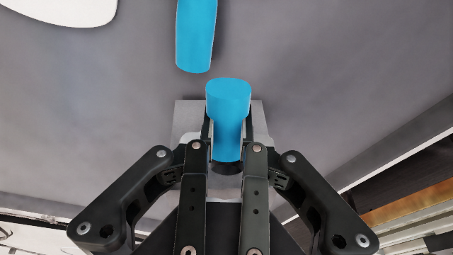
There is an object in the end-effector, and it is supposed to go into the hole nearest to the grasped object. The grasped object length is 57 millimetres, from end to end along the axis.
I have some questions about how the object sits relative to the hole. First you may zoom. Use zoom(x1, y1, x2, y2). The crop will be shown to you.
zoom(130, 60, 280, 210)
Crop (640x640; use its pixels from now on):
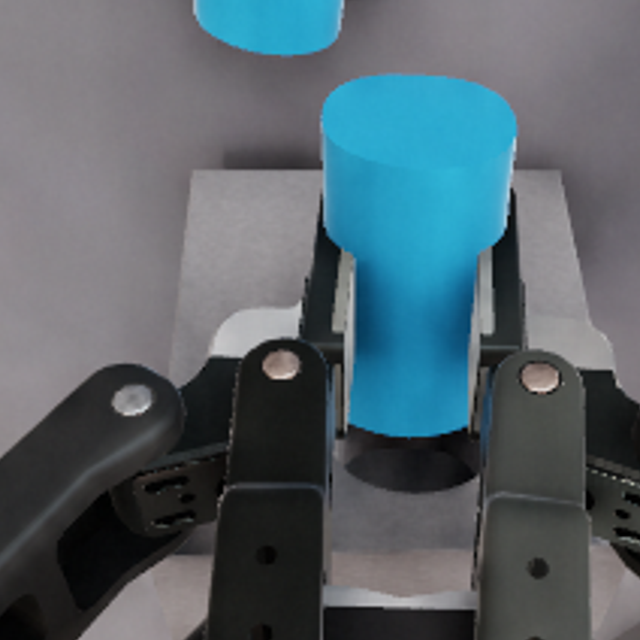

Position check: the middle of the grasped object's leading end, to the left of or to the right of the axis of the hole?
Left

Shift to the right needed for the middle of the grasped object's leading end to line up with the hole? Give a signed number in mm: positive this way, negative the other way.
2.0

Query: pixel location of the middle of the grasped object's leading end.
(407, 384)

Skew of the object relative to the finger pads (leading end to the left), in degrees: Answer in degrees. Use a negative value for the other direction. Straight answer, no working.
1

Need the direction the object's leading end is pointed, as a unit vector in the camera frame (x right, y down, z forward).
[-0.06, 0.72, 0.69]

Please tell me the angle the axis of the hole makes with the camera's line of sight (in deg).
32

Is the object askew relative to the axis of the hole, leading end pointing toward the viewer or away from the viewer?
Toward

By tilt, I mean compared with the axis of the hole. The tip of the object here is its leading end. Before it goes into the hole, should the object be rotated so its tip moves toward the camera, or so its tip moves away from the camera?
It should be rotated so its tip moves away from the camera.

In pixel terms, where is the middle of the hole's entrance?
(413, 434)

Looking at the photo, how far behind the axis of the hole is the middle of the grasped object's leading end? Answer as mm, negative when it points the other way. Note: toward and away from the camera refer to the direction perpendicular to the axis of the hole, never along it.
3.2

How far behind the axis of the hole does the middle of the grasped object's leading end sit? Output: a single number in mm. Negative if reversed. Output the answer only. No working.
3.2

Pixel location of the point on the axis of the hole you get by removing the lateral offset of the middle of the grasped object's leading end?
(417, 399)

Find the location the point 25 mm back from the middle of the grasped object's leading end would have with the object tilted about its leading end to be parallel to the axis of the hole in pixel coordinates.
(415, 295)

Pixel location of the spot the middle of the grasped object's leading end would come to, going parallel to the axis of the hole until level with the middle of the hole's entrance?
(404, 419)
